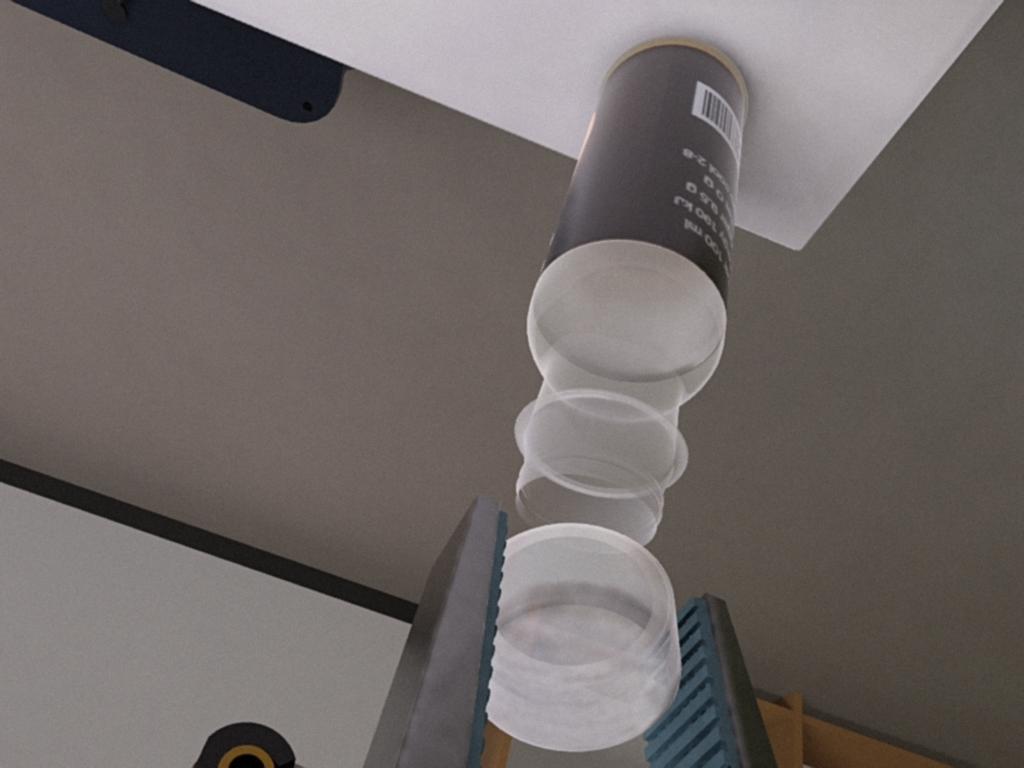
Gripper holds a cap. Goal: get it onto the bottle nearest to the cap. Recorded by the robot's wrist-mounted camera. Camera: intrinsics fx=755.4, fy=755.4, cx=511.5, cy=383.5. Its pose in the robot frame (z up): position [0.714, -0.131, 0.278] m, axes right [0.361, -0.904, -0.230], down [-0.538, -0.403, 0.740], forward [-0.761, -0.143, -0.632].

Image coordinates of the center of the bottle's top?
(587, 505)
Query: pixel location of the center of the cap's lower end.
(569, 603)
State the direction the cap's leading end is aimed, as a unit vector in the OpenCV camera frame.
[0.05, -0.42, 0.91]
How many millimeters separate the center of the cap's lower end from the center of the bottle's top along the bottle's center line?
24.2 mm
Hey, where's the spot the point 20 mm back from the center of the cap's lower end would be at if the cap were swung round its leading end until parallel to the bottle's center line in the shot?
(550, 701)
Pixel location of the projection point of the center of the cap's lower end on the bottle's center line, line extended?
(567, 603)
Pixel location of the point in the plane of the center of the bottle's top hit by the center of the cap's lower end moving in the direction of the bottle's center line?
(589, 505)
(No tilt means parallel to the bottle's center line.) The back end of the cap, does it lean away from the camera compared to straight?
No
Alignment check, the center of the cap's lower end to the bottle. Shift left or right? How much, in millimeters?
left, 0.5 mm
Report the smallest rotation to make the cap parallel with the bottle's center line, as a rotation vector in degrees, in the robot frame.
[0, -27, 0]
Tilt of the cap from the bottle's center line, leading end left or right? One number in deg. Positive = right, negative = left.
-9
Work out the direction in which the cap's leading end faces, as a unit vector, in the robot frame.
[-0.45, 0.00, -0.89]
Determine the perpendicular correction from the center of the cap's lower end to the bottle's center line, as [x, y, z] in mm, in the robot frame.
[-0.1, 0.5, 0.0]
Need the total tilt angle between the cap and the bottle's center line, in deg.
27 degrees
